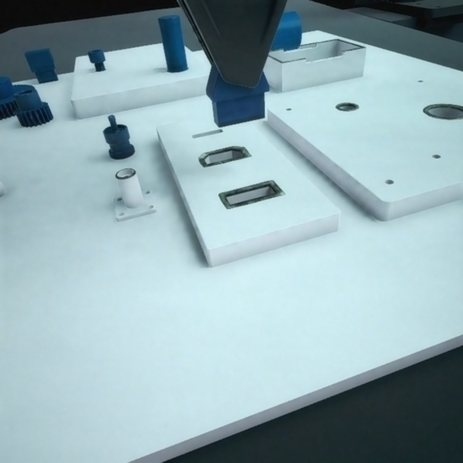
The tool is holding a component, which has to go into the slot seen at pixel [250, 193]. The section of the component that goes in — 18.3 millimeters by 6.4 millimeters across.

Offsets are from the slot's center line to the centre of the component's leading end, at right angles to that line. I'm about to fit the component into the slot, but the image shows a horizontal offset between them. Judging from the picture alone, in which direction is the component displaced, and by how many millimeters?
Left, 2.2 mm.
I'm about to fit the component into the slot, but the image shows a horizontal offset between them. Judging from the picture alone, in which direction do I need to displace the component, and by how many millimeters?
Right, 2.2 mm.
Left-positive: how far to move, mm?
-2.2 mm
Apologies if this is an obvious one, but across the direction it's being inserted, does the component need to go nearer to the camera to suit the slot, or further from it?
nearer
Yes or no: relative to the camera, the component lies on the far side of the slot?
Yes
